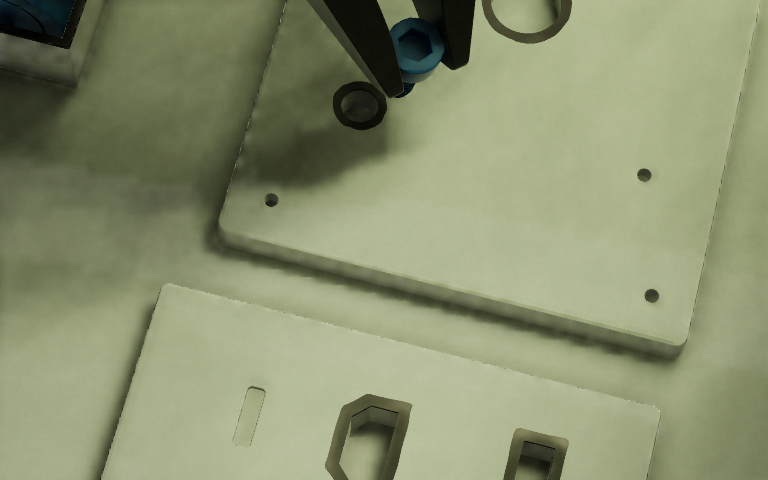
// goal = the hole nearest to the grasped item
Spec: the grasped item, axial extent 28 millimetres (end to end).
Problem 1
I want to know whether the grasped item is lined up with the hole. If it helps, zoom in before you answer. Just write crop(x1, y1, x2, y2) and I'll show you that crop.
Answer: crop(310, 20, 490, 200)
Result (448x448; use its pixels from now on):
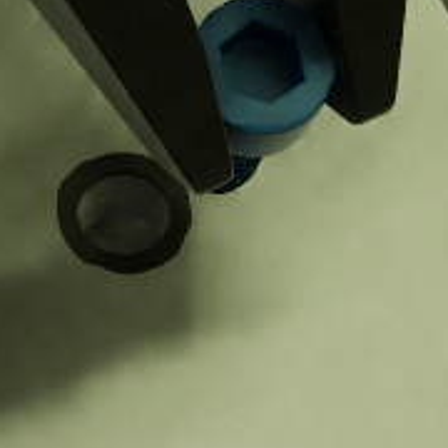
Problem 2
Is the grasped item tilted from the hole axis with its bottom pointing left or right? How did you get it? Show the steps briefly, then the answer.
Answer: Bottom at (214, 152)
20 mm back along its center line: (247, 90)
If it were straight, that would be at (223, 53)
The difference has a component of 26.7 px right
At about 11.19 px/mm, that's 26.7 / 11.19 = 2.4 mm
Its rear end leans asin(2.4 / 20) = 7° that way, so its bottom points left
Answer: left
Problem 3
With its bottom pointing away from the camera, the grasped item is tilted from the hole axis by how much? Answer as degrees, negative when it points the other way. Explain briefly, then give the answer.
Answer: Bottom at (214, 152)
20 mm back along its center line: (247, 90)
If it were straight, that would be at (223, 53)
The difference has a component of 32.4 px towards the camera
At about 9.99 px/mm, that's 32.4 / 9.99 = 3.2 mm
Its rear end leans asin(3.2 / 20) = 9° that way, so its bottom points away from the camera
Answer: 9
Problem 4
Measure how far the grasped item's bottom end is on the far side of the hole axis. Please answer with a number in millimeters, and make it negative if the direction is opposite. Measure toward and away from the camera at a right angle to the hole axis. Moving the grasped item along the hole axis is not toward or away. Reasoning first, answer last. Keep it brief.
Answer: Bottom at (214, 152), hole at (124, 212)
Gap along the axis ≈ 12.3 mm
Pushed straight in, it lands at (208, 209)
Its miss has a component of 9.2 px away from the camera
Scale that way ≈ 9.52 px/mm
Offset = 9.2 / 9.52 = 1.0 mm
Answer: 1.0
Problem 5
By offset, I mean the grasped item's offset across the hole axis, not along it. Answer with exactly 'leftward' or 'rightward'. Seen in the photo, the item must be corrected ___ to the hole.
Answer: leftward
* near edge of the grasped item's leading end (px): (210, 195)
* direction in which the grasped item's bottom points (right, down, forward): [-0.14, 0.21, 0.97]
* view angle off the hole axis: 26 degrees
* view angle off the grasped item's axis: 18 degrees
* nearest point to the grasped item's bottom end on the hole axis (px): (127, 155)
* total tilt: 12 degrees
